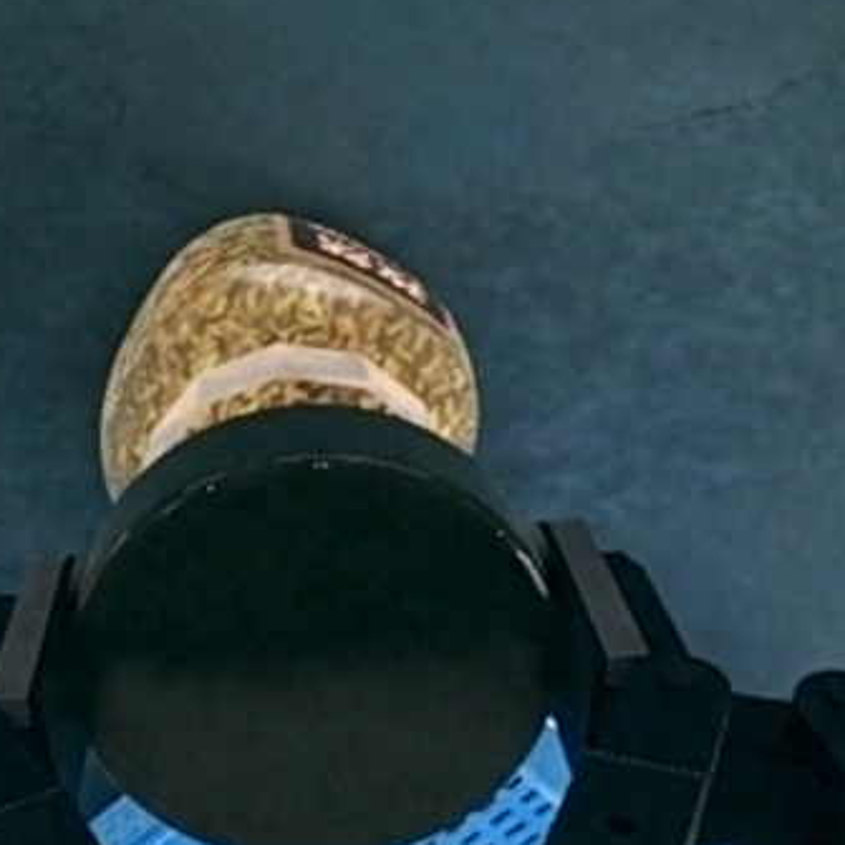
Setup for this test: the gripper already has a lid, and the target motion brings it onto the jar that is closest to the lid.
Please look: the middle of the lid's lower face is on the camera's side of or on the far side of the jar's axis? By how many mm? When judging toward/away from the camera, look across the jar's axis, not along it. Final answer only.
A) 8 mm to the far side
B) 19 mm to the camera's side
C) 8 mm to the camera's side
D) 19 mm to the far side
C
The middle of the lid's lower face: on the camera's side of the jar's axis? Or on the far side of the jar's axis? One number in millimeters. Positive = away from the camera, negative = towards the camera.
-8
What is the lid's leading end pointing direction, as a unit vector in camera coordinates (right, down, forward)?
[0.04, -0.47, 0.88]
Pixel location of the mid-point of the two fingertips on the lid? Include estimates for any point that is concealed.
[310, 598]
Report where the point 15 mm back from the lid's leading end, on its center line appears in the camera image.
[316, 674]
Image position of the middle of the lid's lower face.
[311, 614]
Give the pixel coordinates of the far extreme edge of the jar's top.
[313, 660]
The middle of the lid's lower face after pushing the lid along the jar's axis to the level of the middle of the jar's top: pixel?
[297, 484]
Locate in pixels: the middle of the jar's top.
[298, 523]
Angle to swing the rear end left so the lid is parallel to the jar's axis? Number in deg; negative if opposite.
-1
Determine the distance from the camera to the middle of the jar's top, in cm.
21.0 cm
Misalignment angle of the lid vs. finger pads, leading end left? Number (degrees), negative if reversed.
0
